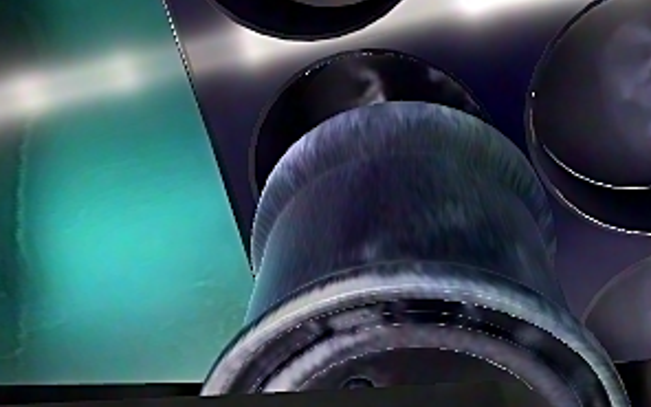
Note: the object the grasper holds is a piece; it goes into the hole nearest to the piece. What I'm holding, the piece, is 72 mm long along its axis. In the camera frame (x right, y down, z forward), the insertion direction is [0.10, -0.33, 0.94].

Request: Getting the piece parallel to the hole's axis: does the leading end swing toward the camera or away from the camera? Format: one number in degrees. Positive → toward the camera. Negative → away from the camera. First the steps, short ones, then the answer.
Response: Leading end at [403, 233]
50 mm back along its center line: [409, 375]
If it were straight, that would be at [373, 346]
The difference has a component of 18.7 px away from the camera
At about 4.63 px/mm, that's 18.7 / 4.63 = 4.0 mm
Its back end leans asin(4.0 / 50) = 5° that way, so its leading end points toward the camera
Final answer: -5
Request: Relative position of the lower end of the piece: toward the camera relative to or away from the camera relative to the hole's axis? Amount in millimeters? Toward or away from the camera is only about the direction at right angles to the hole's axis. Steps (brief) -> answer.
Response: Leading end at [403, 233], hole at [374, 173]
Gap along the axis ≈ 41.9 mm
Pushed straight in, it lands at [419, 174]
Its miss has a component of 13.6 px toward the camera
Scale that way ≈ 3.14 px/mm
Offset = 13.6 / 3.14 = 4.3 mm
Final answer: 4.3 mm toward
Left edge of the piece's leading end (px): [261, 196]
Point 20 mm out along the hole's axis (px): [364, 198]
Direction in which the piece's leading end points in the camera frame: [-0.03, -0.45, 0.89]
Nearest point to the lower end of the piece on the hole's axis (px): [350, 231]
